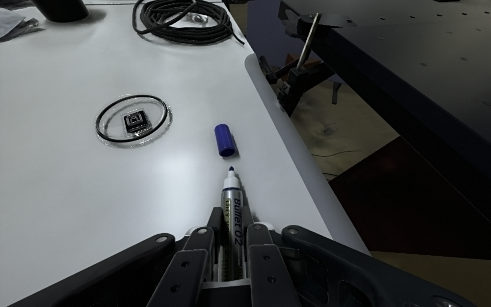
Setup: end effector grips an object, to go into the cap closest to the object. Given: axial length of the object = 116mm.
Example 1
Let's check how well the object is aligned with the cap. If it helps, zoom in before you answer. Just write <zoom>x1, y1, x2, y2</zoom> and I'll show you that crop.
<zoom>200, 100, 300, 200</zoom>
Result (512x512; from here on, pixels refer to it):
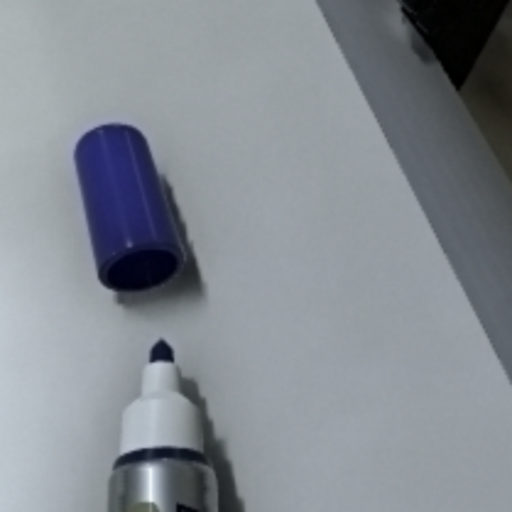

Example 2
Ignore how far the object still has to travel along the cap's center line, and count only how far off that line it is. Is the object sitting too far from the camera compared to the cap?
No

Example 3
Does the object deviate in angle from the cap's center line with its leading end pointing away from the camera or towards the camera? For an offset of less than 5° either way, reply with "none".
none

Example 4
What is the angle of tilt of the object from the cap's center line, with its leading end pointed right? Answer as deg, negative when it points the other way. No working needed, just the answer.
13

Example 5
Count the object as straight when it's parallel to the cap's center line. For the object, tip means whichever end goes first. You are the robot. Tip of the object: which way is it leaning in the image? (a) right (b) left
a
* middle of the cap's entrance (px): (142, 269)
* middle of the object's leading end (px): (161, 336)
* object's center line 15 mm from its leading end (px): (161, 408)
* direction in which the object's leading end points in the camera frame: [-0.06, -0.85, 0.53]
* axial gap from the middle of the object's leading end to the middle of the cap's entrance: 0.0182 m
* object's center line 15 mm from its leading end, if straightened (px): (180, 406)
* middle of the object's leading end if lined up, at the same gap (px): (162, 345)
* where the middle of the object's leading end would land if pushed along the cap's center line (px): (141, 260)
